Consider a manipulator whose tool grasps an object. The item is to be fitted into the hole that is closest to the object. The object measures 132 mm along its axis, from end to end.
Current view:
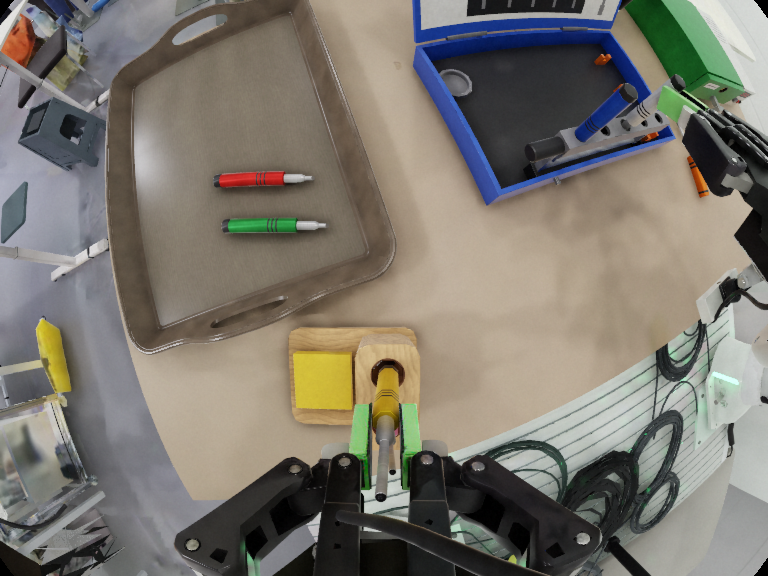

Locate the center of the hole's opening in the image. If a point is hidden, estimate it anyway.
(387, 375)
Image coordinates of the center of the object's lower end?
(388, 373)
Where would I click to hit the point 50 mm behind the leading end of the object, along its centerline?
(386, 402)
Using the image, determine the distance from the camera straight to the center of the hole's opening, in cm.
23.0 cm
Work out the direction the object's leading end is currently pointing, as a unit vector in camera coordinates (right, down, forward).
[0.03, -0.06, 1.00]
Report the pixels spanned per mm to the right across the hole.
1.4
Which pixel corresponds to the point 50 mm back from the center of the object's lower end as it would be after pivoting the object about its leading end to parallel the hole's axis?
(392, 395)
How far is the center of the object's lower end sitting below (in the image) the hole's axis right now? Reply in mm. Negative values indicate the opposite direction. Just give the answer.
-2
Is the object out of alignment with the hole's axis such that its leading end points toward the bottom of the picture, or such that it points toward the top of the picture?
Up
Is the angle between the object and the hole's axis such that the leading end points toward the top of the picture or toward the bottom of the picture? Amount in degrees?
Up, 4 deg
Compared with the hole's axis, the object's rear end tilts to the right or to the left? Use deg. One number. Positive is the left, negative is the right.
3
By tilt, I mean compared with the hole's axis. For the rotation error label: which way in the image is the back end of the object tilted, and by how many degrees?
Left, 3°
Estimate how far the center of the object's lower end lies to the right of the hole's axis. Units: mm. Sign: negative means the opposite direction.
0
